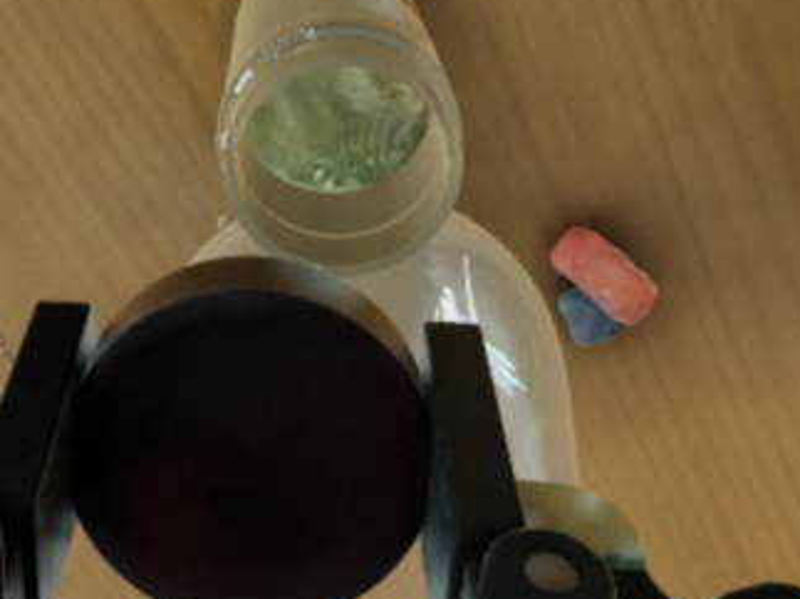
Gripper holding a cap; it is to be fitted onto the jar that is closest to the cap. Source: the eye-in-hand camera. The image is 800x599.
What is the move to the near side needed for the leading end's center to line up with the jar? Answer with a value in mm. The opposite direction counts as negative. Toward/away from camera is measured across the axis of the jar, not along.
+16
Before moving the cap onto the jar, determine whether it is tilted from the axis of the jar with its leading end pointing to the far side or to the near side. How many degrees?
far side, 6°
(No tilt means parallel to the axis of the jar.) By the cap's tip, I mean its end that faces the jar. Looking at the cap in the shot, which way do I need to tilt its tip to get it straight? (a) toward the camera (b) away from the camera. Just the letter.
a
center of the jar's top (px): (341, 169)
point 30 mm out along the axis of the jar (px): (351, 252)
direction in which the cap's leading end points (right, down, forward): [0.05, -0.24, 0.97]
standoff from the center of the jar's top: 45 mm
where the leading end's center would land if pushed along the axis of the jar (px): (260, 258)
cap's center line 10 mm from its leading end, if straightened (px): (249, 466)
